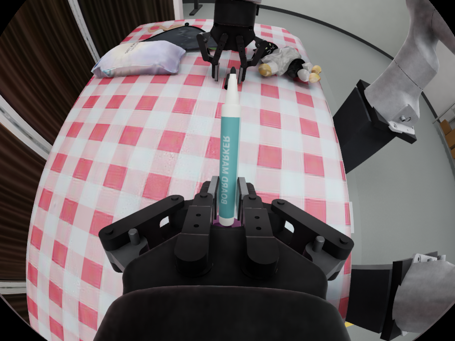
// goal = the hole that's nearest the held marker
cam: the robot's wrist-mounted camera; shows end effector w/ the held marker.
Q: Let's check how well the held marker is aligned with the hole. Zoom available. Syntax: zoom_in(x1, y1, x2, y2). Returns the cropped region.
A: zoom_in(170, 140, 270, 240)
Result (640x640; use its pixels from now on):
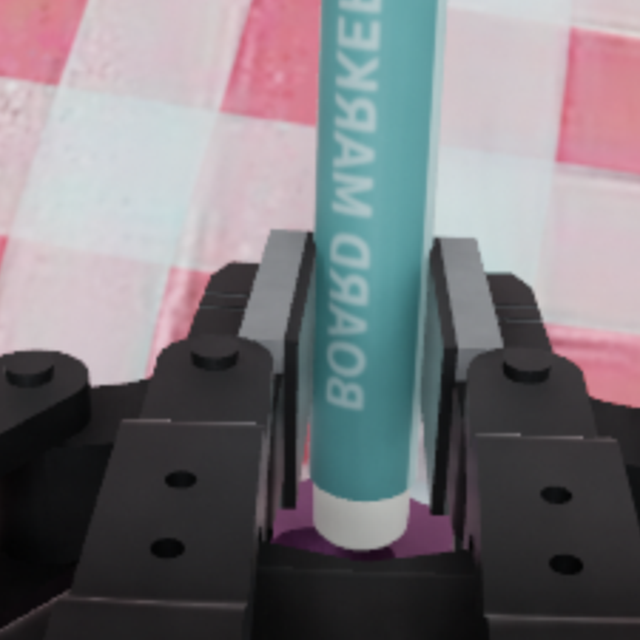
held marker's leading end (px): (360, 526)
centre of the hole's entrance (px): (334, 551)
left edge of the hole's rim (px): (272, 542)
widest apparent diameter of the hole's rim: 125 px
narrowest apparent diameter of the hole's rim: 48 px
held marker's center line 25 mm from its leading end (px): (366, 381)
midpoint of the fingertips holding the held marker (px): (370, 318)
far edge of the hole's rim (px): (337, 528)
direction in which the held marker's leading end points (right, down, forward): [-0.04, 0.94, 0.33]
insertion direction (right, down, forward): [-0.12, 0.99, 0.09]
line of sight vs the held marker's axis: 54 degrees
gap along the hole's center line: 3.4 mm
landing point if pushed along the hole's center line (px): (357, 546)
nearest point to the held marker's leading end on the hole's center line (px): (336, 530)
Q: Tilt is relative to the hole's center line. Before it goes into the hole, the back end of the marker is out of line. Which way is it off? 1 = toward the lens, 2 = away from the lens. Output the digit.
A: 1
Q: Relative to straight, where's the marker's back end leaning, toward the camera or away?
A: It's leaning toward the camera.
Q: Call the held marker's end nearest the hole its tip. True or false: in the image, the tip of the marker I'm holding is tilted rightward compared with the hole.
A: True
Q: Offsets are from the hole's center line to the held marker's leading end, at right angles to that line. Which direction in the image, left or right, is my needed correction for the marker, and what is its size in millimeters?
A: Left, 3.4 mm
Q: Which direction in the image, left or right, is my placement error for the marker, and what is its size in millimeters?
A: Right, 3.4 mm
